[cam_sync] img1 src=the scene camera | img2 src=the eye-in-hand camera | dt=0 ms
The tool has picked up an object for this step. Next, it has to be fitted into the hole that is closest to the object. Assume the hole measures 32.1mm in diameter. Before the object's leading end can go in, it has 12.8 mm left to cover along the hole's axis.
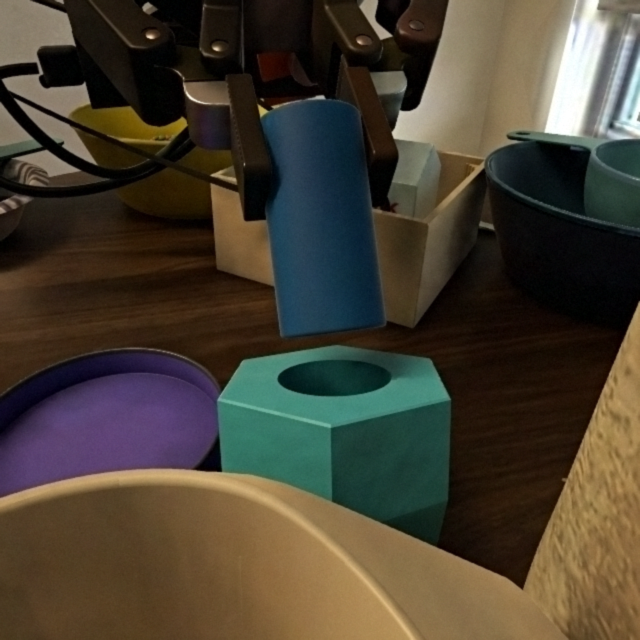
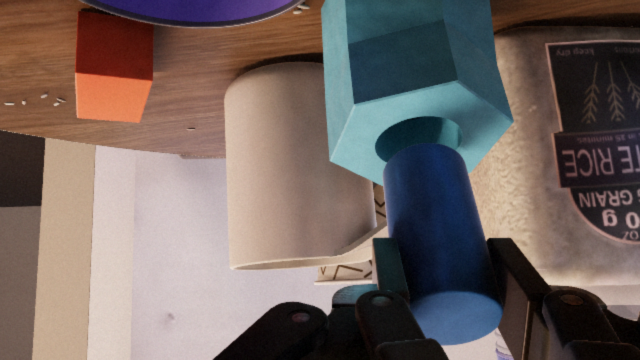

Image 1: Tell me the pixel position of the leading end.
(333, 332)
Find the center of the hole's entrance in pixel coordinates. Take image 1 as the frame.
(334, 376)
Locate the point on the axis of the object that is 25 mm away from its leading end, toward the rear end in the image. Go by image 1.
(322, 243)
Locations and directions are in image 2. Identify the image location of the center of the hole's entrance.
(418, 143)
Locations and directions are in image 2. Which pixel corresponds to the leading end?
(423, 173)
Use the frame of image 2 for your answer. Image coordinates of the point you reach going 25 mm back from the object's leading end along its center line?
(433, 226)
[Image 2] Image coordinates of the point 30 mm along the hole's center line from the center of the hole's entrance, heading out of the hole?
(431, 215)
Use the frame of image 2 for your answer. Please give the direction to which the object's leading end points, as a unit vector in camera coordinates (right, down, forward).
[0.01, -0.70, 0.71]
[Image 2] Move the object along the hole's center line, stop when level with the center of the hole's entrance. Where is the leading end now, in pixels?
(418, 143)
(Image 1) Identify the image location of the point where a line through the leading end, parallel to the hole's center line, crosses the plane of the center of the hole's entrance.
(334, 376)
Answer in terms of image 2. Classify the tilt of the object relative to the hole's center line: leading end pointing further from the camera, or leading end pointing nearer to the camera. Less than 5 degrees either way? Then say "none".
further
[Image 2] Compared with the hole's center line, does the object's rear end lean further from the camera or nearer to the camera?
nearer
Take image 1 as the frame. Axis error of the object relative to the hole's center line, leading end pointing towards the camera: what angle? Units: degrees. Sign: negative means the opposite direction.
13
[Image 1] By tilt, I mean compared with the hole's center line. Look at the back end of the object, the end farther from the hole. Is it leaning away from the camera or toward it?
Away
